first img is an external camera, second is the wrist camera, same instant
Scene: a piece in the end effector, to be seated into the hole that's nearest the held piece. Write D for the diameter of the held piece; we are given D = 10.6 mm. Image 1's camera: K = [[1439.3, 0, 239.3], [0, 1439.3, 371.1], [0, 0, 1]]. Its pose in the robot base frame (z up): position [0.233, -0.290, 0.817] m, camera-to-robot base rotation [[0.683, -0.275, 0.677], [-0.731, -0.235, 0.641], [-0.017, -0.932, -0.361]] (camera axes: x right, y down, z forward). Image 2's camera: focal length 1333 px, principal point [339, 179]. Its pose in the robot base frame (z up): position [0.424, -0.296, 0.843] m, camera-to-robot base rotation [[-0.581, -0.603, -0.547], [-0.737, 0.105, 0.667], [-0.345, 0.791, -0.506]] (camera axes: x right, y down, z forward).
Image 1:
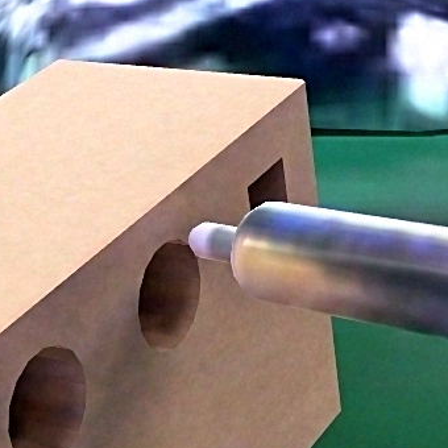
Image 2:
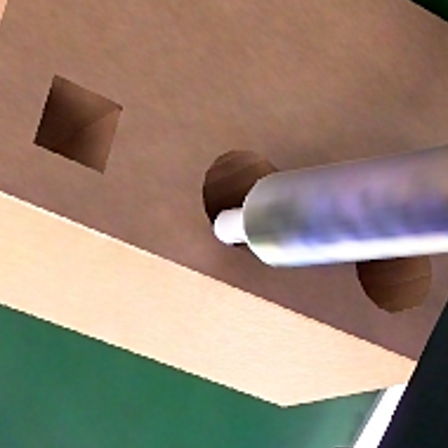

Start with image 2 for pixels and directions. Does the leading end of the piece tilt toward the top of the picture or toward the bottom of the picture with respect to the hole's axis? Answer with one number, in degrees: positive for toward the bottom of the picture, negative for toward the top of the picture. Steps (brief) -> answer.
Leading end at [222, 227]
30 mm back along its center line: [406, 204]
If it were straight, that would be at [376, 166]
The difference has a component of 46.4 px toward the bottom of the picture
At about 9.79 px/mm, that's 46.4 / 9.79 = 4.7 mm
Its back end leans asin(4.7 / 30) = 9° that way, so its leading end points toward the top of the picture
Answer: -9

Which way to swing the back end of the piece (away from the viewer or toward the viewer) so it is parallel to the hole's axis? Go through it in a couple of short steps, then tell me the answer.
If it were straight, the piece would be seen about 34° from end-on
It's seen about 39° from end-on
Its back end leans 39 - 34 = 5° away from the viewer, so its leading end points toward the viewer
Answer: Toward

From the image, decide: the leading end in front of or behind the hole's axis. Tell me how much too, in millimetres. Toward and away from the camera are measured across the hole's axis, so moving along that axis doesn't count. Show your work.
Image 2: leading end at [222, 227], hole at [247, 200]
Image 1: leading end at [196, 238], hole at [170, 295]
Let g be the gap along the axis, d the offset away from image 2's camera, and s the offset downward in image 2
s ≈ 1.9 mm
In image 2 it looks -4.1 mm out along the axis: 0.58 g + 0.81 d - 0.01 s = -4.1
In image 1 it looks 1.8 mm out along the axis: 0.85 g - 0.14 d - 0.51 s = 1.8
Solving: g = 2.2 mm, d = -6.6 mm
Answer: In front, 6.6 mm

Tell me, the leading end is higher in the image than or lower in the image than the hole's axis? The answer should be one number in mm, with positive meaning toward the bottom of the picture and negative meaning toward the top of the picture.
1.9
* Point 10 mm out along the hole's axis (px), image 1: [247, 309]
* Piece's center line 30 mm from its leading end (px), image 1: [422, 278]
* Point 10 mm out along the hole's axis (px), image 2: [293, 181]
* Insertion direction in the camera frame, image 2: [-0.59, 0.24, 0.77]
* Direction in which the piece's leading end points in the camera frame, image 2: [-0.69, 0.11, 0.71]
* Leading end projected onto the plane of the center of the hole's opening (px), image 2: [212, 231]
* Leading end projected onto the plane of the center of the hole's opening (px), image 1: [179, 236]
